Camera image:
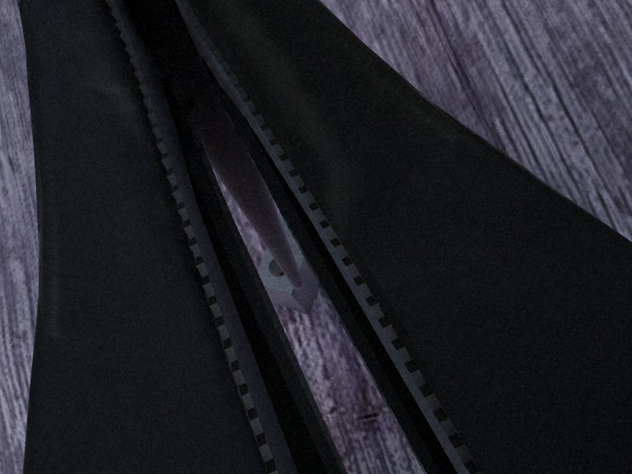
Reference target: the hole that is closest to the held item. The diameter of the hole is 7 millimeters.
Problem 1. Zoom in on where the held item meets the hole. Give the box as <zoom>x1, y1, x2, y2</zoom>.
<zoom>250, 240, 360, 350</zoom>
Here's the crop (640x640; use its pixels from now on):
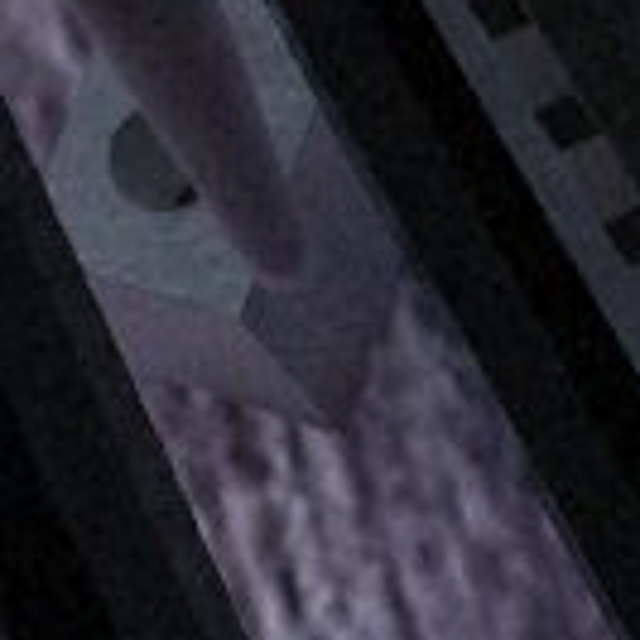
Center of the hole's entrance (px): (164,155)
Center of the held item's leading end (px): (285,265)
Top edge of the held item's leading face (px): (285,233)
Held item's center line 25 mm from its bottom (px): (250,197)
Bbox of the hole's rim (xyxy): [107, 100, 220, 211]
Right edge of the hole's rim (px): (221,152)
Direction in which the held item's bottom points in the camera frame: [0.05, 0.21, 0.98]
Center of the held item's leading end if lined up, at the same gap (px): (162,153)
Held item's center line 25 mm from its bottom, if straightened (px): (195,152)

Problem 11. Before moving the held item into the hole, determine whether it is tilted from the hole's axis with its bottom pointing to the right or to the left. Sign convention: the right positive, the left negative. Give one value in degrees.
-7

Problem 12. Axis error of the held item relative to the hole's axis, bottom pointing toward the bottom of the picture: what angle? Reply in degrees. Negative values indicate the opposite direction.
-6

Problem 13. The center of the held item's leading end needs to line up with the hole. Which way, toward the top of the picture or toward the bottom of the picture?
Up
